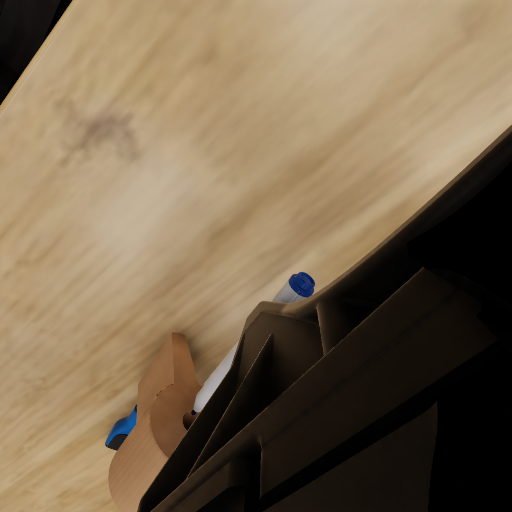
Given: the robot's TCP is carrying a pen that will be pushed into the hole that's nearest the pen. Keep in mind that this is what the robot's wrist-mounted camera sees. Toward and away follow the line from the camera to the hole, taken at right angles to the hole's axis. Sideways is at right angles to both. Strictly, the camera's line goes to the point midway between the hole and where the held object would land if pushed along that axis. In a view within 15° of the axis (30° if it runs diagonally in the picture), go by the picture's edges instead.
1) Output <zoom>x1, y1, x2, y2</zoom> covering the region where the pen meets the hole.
<zoom>160, 330, 260, 430</zoom>
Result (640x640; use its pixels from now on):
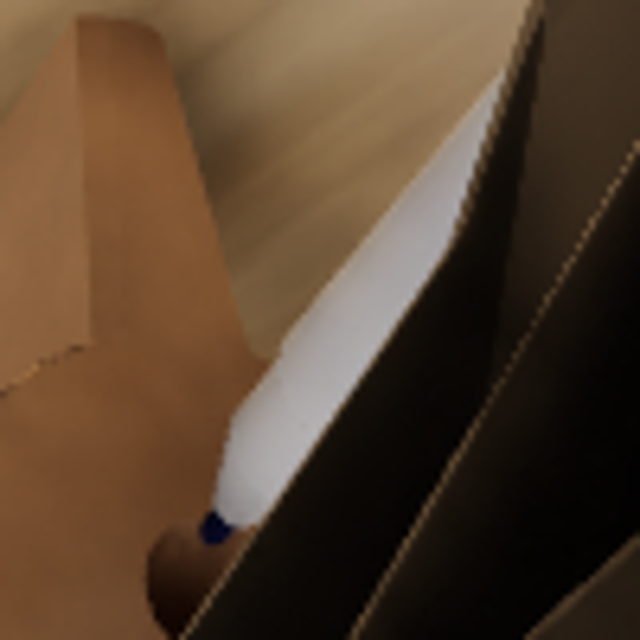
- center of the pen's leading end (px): (209, 536)
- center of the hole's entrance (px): (215, 589)
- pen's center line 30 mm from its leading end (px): (391, 321)
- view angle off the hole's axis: 40°
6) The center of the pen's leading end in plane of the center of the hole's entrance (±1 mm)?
yes
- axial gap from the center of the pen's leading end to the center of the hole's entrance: 0.06 cm
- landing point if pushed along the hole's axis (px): (205, 540)
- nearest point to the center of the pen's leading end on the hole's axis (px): (218, 585)
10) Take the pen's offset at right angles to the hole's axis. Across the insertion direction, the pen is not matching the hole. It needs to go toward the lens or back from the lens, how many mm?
Toward the lens, 2.6 mm.
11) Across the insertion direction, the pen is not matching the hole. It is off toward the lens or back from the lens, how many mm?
Back from the lens, 2.6 mm.
